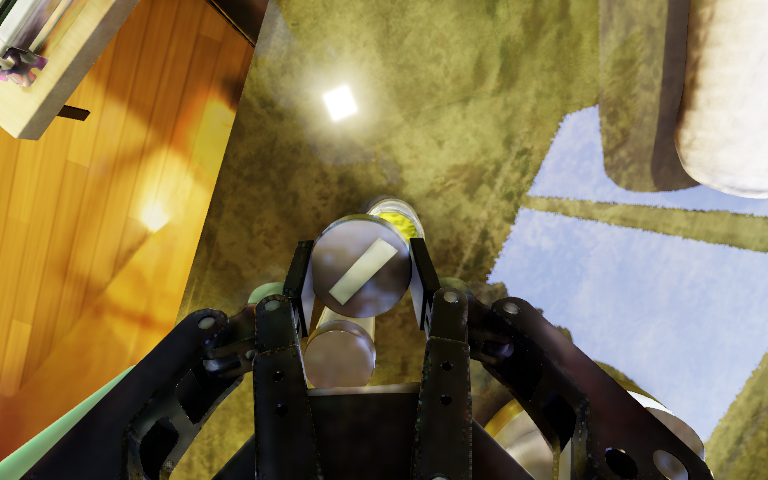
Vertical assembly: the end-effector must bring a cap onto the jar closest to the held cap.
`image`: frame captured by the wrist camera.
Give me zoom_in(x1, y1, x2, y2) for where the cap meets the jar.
zoom_in(260, 160, 460, 360)
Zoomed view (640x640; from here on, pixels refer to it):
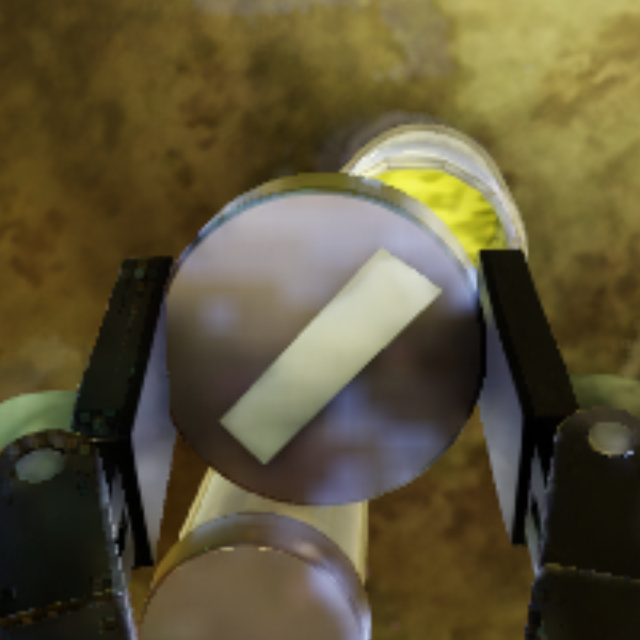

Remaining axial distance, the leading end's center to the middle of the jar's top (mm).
Unclear from nearly end-on: probably 19 to 38 mm. A look from the side would help.

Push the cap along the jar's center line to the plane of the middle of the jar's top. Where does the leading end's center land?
(339,281)

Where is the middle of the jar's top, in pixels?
(414,272)

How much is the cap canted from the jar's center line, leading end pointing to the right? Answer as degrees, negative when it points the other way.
-2

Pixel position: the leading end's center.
(327,326)

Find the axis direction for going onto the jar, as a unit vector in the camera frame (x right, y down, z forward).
[0.00, -0.18, 0.98]

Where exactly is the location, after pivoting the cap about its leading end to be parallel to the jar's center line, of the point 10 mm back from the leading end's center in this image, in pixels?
(322,345)

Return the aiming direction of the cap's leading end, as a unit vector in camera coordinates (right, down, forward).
[-0.03, -0.20, 0.98]

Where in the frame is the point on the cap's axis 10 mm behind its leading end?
(325,346)

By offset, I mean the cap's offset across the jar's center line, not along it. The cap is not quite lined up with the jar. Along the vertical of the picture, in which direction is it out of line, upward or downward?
Downward

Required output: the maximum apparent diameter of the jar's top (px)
224 px

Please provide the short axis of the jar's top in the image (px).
216 px

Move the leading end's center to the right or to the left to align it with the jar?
right

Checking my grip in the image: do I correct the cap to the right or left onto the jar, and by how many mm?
Right, 13.2 mm

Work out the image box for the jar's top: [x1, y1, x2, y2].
[304, 161, 524, 377]
